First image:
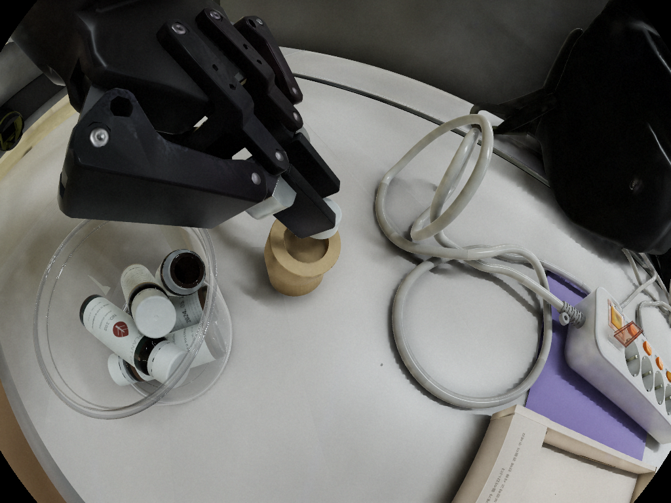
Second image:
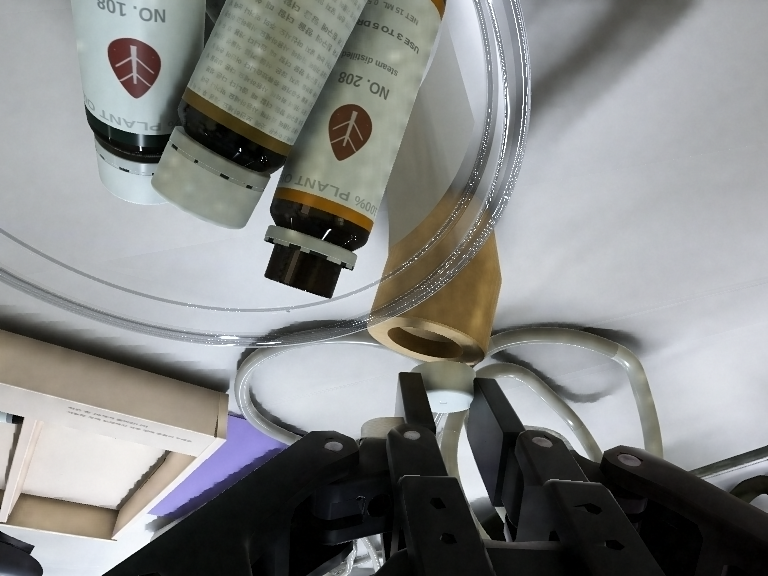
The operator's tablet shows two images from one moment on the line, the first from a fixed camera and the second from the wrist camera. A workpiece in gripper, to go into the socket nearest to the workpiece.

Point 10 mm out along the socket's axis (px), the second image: [417, 371]
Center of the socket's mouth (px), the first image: [306, 240]
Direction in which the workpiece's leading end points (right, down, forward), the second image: [0.03, -0.85, 0.52]
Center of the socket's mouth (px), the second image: [424, 343]
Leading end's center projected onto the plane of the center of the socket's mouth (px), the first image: [314, 227]

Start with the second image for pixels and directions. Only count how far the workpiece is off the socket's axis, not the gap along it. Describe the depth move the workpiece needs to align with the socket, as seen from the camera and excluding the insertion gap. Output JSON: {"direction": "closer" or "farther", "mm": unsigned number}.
{"direction": "closer", "mm": 4}

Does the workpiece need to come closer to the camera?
Yes.
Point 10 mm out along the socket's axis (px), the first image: [311, 233]

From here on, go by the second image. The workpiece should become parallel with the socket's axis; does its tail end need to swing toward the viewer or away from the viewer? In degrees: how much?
Away, 8°

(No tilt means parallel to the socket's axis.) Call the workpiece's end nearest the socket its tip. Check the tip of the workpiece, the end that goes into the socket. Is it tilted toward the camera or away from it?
Away from it

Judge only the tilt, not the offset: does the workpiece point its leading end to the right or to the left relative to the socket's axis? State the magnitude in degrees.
Left, 14°

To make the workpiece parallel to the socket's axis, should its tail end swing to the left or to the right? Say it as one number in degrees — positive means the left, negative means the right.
+14
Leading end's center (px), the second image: [442, 373]

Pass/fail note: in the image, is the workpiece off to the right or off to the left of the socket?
Off to the right

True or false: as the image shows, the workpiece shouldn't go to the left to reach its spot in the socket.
False
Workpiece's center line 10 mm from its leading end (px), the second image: [443, 402]
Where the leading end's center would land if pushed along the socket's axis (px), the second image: [447, 352]
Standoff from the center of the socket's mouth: 8 mm
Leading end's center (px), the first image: [318, 222]

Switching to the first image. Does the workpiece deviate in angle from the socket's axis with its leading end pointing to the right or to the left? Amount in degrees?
Right, 7°

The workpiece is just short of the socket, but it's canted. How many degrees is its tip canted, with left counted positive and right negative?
-7°

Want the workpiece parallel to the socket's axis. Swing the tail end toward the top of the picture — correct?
No

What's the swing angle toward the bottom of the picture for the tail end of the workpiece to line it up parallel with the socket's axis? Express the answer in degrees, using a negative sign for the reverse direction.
+14
